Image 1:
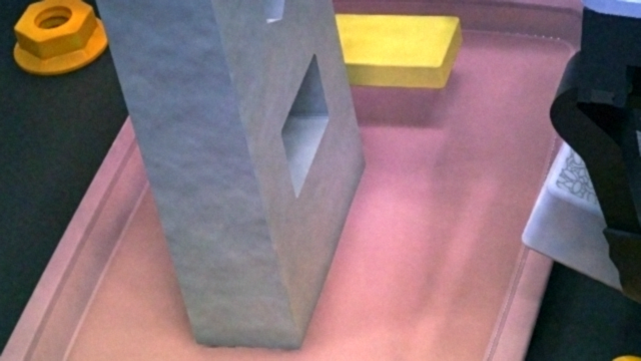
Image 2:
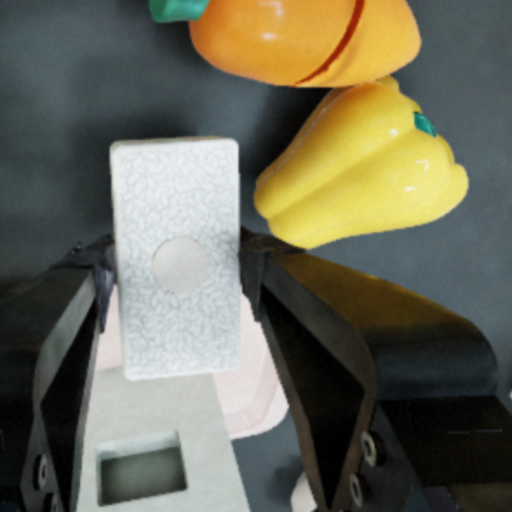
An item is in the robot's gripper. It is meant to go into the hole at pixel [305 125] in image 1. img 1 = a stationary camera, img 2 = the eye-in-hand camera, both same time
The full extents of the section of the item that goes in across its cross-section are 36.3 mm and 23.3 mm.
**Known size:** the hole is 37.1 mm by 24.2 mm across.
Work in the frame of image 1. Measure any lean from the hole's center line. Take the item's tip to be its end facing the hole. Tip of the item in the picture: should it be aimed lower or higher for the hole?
lower

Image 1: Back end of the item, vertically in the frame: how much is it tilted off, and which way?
23°, down

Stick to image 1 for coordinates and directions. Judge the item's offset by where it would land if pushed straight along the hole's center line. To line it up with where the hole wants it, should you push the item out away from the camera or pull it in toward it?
Push out

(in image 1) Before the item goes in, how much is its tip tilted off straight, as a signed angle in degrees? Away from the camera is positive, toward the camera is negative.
-14°

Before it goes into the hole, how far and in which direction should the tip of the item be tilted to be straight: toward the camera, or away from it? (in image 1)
14° away from the camera

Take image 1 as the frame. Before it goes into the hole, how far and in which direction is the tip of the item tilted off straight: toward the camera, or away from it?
14° toward the camera

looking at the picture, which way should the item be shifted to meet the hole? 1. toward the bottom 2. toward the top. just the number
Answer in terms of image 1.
2
